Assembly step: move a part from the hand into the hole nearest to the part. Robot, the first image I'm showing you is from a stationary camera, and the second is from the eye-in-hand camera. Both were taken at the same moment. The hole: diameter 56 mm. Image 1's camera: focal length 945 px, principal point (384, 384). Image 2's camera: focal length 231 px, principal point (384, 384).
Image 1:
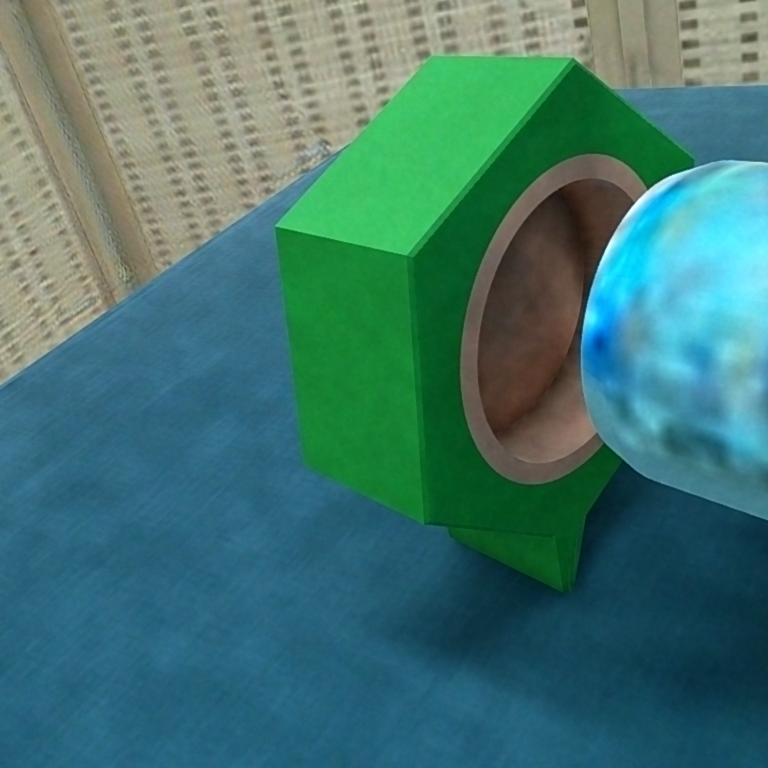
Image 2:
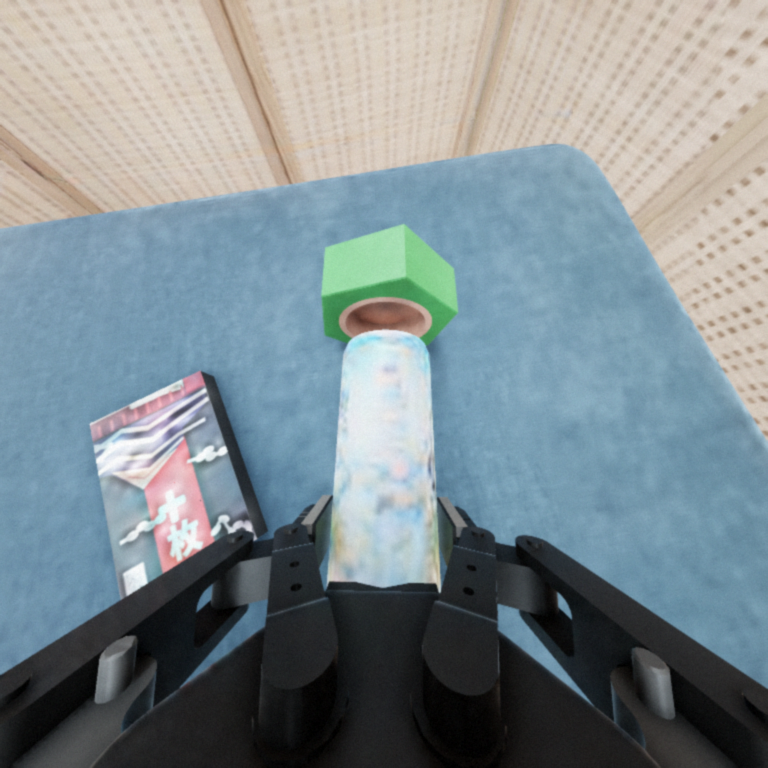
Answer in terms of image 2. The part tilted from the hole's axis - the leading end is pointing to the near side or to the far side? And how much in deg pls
far side, 2°
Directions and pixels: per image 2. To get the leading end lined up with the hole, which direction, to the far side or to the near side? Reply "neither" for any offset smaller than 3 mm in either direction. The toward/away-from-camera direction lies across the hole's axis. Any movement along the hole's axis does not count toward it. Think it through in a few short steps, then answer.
Image 2: leading end at (386, 349), hole at (385, 325)
Image 1: leading end at (667, 318), hole at (573, 325)
Let g be the gap along the axis, d the offset away from image 2's camera, and s the offset to the right in image 2
s ≈ 0.6 mm
In image 2 it looks 15.0 mm out along the axis: 0.87 g + 0.49 d = 15.0
In image 1 it looks -5.1 mm across the axis (down is positive): 0.79 d - 0.61 s = -5.1
Solving: g = 20.6 mm, d = -6.0 mm
=> far side
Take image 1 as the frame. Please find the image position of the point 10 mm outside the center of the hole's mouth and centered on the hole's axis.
(617, 336)
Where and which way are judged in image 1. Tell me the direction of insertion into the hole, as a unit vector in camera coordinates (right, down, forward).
[-0.68, -0.25, 0.69]
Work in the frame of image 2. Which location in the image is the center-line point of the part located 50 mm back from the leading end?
(385, 425)
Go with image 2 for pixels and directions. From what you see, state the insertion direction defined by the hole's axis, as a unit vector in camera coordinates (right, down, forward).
[0.00, -0.96, 0.27]
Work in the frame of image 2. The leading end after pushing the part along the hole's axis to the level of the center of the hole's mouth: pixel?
(386, 321)
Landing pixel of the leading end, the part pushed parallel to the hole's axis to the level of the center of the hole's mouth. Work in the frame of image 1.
(571, 297)
